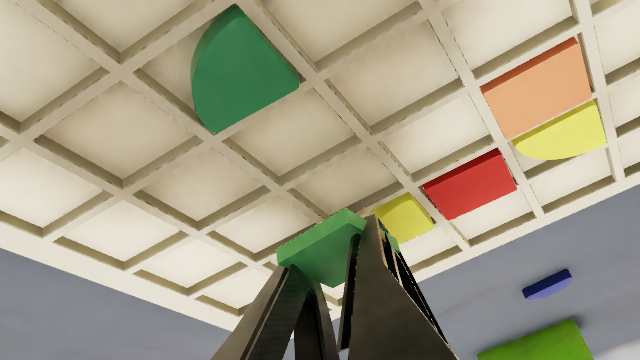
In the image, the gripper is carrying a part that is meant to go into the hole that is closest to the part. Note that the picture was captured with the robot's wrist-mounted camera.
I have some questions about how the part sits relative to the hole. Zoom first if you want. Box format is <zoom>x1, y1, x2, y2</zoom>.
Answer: <zoom>210, 40, 490, 320</zoom>
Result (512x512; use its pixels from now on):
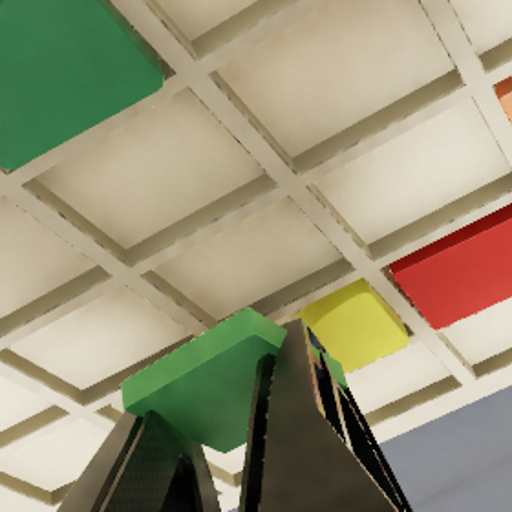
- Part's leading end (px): (232, 372)
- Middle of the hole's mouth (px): (252, 272)
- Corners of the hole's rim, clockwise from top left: (140, 275), (288, 196), (356, 270), (221, 337)
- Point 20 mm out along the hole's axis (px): (284, 378)
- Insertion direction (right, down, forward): [-0.22, -0.79, 0.58]
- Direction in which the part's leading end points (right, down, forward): [-0.16, -0.78, 0.61]
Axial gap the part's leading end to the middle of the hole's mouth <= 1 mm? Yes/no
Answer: No
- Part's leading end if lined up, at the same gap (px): (277, 354)
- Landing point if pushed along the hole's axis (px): (209, 289)
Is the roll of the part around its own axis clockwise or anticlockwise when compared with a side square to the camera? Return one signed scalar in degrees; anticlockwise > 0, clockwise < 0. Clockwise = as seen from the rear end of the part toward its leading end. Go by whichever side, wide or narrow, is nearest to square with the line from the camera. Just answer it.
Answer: 31.7
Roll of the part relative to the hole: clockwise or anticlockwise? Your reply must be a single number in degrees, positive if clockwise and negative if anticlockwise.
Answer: -8.7
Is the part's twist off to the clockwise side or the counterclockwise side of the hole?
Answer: counterclockwise
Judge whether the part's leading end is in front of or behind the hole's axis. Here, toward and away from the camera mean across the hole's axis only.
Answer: Behind
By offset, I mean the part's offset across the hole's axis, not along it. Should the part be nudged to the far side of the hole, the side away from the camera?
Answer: No
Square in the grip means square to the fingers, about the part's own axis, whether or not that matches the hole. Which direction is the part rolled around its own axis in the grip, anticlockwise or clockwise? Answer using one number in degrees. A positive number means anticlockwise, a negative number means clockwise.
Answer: 9.4
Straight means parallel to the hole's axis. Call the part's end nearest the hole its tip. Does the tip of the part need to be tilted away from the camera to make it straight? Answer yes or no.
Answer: no
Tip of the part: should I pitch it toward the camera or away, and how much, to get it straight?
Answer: Toward, 2.2°
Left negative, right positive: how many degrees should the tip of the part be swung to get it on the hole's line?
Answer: -2.8°
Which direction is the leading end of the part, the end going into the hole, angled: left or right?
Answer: right
